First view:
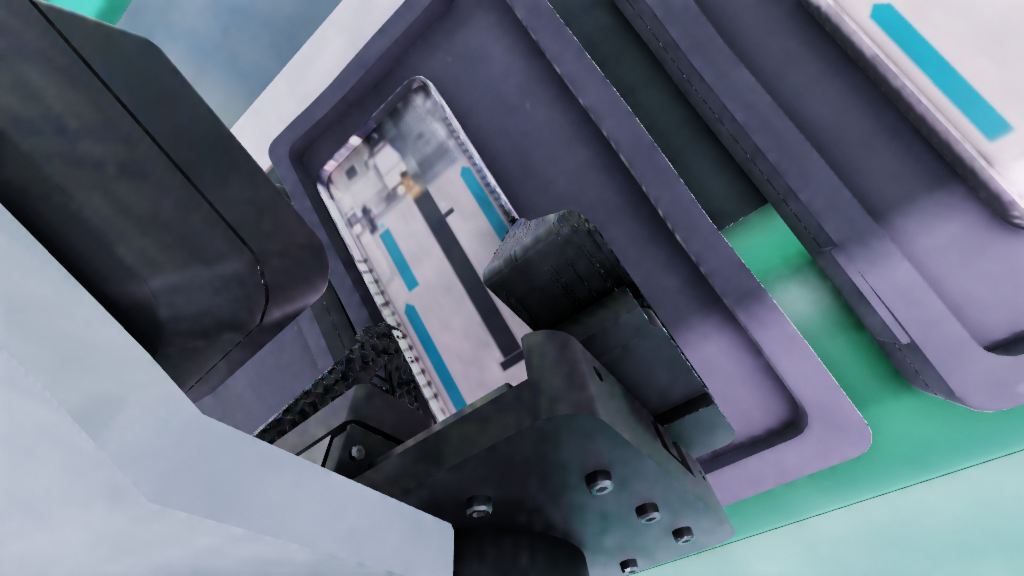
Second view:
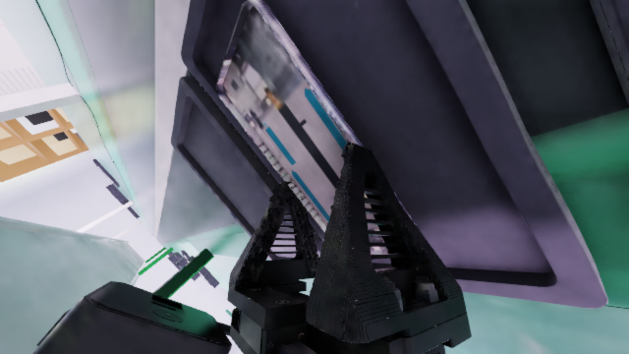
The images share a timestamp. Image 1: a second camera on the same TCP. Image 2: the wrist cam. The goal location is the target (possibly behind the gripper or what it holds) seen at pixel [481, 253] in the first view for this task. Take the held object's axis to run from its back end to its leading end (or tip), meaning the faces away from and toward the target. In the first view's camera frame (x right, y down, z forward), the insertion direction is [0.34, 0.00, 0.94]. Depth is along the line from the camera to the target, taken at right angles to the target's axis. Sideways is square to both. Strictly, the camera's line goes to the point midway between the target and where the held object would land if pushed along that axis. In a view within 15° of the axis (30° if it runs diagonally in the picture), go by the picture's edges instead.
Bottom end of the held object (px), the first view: (454, 274)
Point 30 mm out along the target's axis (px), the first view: (445, 244)
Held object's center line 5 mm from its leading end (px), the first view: (449, 274)
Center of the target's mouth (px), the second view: (330, 146)
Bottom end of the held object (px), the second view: (315, 158)
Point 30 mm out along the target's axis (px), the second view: (301, 171)
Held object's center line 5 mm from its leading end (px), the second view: (311, 162)
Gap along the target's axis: 0.0024 m
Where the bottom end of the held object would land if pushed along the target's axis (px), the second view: (317, 156)
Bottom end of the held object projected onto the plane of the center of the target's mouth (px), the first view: (457, 275)

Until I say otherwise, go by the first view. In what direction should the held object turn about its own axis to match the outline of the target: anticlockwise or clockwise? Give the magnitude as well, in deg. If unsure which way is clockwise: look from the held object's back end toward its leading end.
0.4° clockwise

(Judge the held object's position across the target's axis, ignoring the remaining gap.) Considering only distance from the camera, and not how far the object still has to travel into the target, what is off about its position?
It is too far from the camera

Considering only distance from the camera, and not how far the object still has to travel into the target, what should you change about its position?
Move it closer to the camera
